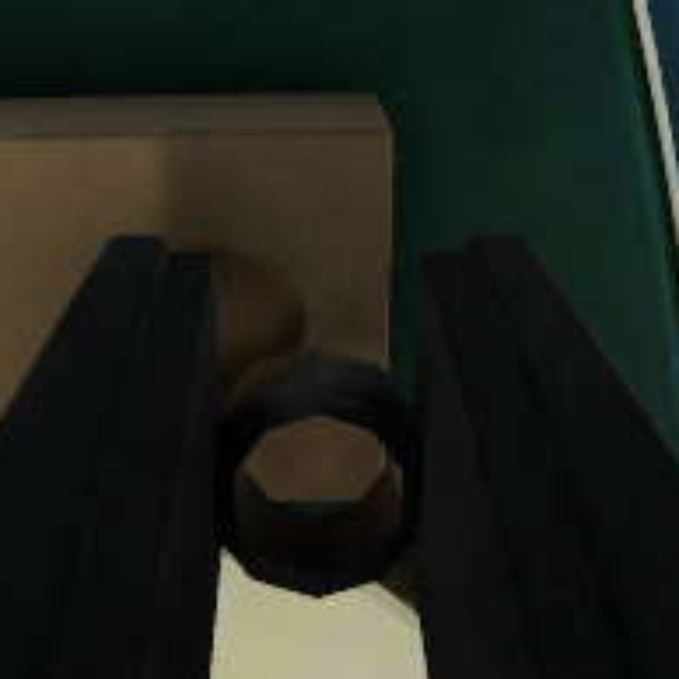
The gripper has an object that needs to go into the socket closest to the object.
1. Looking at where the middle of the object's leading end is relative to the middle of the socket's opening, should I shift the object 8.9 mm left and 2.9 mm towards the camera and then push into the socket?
Not yet. Swing the object's rear end 9° away from the camera, pivoting on its leading end. Then make that move, and push it straight in.
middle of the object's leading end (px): x=315, y=443
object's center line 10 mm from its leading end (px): x=318, y=493
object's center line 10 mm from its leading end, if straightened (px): x=320, y=515
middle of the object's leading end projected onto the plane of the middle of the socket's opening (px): x=311, y=375
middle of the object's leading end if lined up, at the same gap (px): x=194, y=402
